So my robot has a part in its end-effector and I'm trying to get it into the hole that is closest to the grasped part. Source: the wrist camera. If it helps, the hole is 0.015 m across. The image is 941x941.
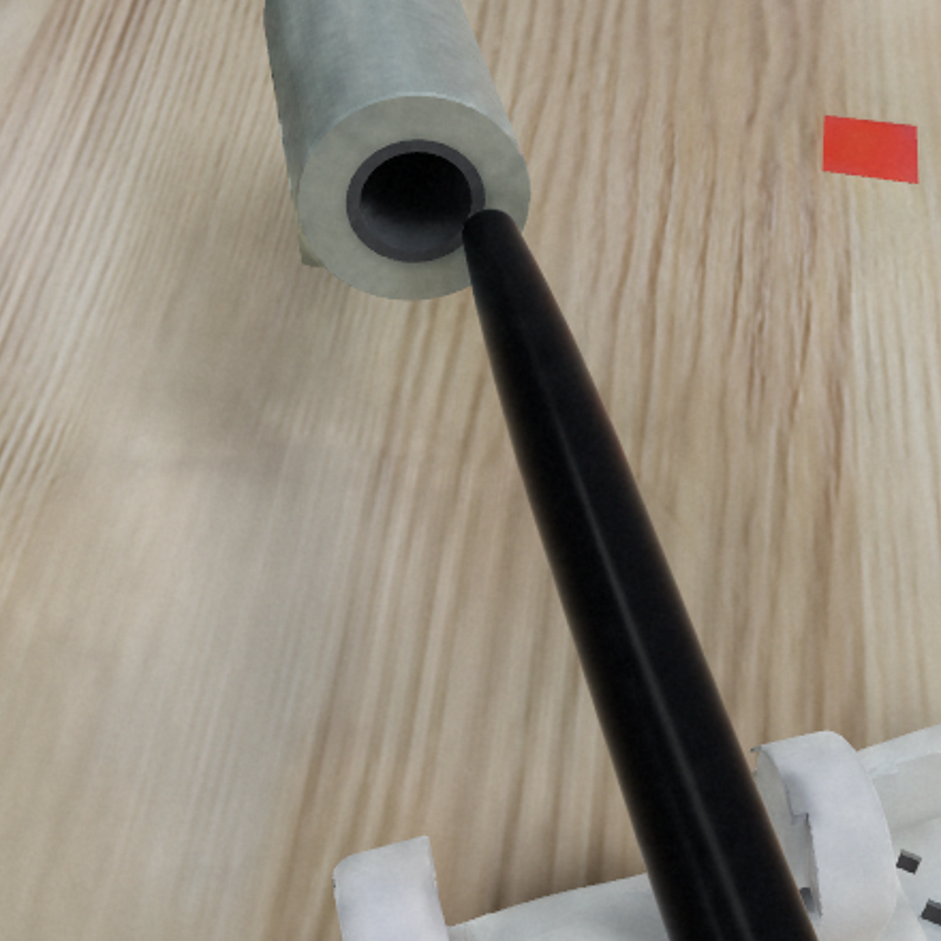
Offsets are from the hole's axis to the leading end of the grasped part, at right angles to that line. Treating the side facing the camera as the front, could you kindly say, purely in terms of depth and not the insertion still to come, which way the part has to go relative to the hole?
Toward the front

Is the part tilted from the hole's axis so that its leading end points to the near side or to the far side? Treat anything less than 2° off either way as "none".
none

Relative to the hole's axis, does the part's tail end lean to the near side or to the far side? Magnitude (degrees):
1° to the far side

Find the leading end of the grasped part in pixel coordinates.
(486, 224)

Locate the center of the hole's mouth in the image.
(416, 202)

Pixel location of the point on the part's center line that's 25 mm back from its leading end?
(523, 329)

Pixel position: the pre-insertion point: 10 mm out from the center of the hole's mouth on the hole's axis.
(427, 239)

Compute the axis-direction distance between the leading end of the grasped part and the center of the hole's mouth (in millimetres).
7.5

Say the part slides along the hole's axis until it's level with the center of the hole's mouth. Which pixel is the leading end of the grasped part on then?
(477, 197)

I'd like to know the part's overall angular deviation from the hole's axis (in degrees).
1
